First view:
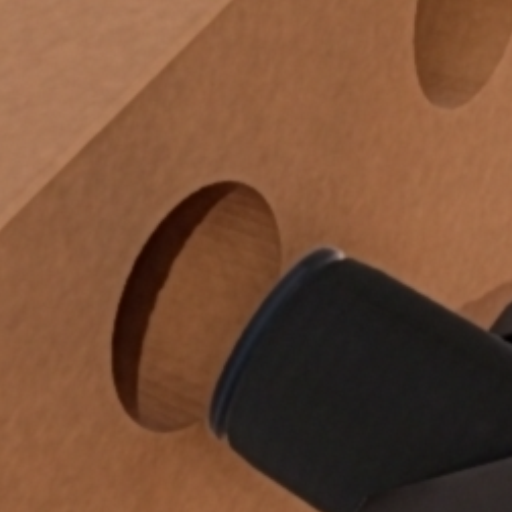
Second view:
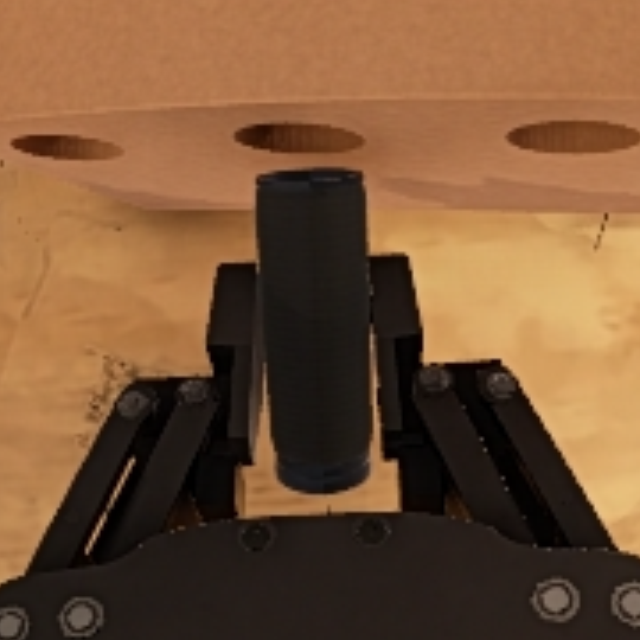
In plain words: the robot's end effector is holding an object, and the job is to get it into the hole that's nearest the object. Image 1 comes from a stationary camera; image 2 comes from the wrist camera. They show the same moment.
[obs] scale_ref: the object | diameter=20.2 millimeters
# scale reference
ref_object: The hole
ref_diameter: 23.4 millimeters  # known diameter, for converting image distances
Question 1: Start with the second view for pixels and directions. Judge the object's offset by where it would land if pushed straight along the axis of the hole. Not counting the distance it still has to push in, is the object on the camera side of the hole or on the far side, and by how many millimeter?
On the far side, 2.4 mm.
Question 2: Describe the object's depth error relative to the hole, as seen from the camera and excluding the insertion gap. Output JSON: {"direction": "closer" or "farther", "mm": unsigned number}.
{"direction": "farther", "mm": 2.4}
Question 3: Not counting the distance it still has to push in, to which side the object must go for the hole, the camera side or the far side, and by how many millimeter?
To the camera side, 2.4 mm.
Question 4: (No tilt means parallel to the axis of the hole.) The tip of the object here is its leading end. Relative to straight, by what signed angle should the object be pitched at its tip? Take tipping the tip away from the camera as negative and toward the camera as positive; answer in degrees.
-18°
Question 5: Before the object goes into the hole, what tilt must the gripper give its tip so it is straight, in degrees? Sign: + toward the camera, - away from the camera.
-18°
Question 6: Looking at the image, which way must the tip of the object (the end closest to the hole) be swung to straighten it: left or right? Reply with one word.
right
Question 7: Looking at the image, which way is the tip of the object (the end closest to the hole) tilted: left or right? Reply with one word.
left
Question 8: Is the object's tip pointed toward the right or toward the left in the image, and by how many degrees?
Toward the left, 5°
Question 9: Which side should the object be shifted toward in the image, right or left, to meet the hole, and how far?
Left, 2.1 mm
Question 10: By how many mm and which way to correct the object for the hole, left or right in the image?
2.1 mm left
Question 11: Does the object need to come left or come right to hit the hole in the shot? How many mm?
Left, 2.1 mm
